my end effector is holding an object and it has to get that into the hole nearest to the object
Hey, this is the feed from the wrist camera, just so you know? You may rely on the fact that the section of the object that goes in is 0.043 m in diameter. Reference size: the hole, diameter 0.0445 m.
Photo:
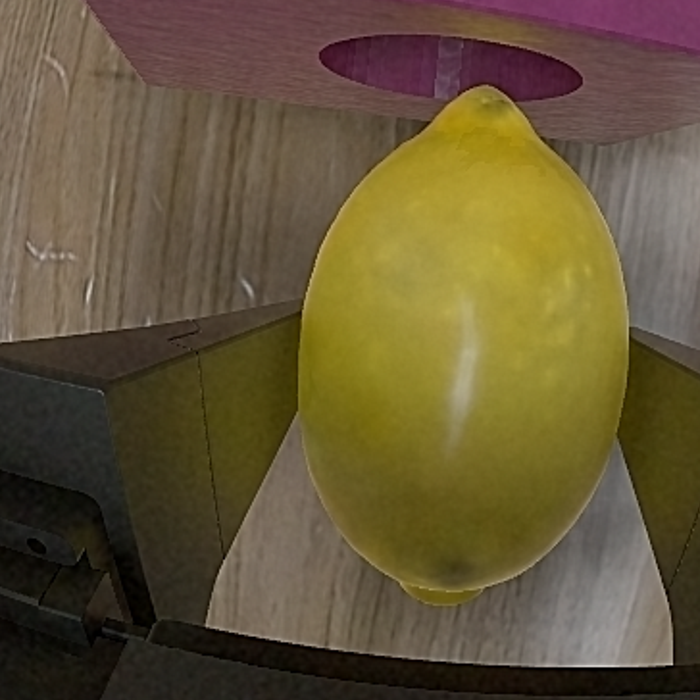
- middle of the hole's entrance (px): x=450, y=73
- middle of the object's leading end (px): x=485, y=85
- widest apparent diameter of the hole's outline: 265 px
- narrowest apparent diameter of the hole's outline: 63 px
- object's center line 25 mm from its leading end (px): x=474, y=230
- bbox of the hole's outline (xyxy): [318, 34, 582, 101]
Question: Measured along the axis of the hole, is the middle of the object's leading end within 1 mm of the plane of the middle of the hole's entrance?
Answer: yes
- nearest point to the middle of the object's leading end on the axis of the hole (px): x=449, y=78
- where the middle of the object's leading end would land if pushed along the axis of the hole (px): x=486, y=80
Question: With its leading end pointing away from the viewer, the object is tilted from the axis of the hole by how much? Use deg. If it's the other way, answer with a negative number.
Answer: -8.9
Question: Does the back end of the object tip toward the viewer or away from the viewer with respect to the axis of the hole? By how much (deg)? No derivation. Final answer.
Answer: 8.9° away
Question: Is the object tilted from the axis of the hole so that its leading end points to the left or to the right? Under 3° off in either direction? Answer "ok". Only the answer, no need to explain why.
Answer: ok
